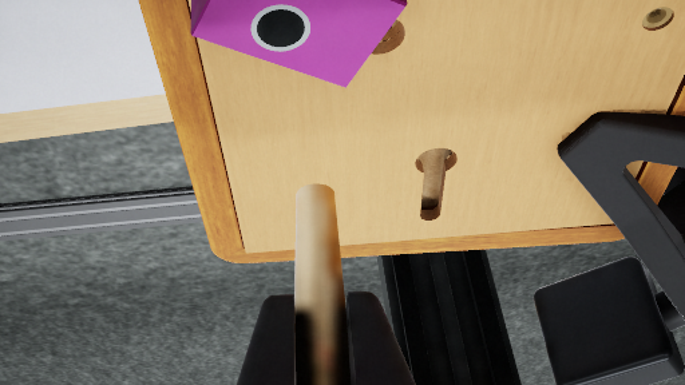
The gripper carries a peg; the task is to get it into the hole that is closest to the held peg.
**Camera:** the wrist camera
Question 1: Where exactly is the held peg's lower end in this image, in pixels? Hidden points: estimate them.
(315, 195)
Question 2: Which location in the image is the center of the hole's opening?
(280, 28)
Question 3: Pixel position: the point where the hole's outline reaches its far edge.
(282, 47)
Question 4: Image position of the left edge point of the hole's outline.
(256, 30)
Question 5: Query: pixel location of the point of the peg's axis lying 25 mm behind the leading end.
(322, 375)
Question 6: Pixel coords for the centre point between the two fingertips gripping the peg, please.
(320, 316)
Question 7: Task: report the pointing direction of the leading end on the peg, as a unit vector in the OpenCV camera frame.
[-0.05, -0.81, 0.58]
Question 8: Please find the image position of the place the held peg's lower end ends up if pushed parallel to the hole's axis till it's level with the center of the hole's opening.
(300, 57)
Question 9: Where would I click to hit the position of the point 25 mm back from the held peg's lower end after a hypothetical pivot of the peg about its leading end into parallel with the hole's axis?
(334, 370)
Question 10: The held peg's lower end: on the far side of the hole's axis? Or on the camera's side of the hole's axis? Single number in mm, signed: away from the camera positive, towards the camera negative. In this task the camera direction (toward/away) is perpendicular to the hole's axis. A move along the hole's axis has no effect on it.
5.8
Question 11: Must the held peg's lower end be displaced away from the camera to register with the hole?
no
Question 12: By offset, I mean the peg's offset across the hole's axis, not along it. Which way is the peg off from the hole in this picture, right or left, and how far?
Right, 2.5 mm
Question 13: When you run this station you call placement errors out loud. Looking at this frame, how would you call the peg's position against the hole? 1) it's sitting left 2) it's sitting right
2
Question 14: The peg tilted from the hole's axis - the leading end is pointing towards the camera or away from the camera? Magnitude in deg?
towards, 3°
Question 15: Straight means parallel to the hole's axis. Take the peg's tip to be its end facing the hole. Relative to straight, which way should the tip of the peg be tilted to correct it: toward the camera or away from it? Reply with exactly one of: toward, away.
away
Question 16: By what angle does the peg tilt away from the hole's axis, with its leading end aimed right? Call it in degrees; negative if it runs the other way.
3
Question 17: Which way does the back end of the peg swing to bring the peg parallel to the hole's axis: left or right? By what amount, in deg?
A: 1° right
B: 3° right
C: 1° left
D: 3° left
B
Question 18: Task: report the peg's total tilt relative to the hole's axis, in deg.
4°
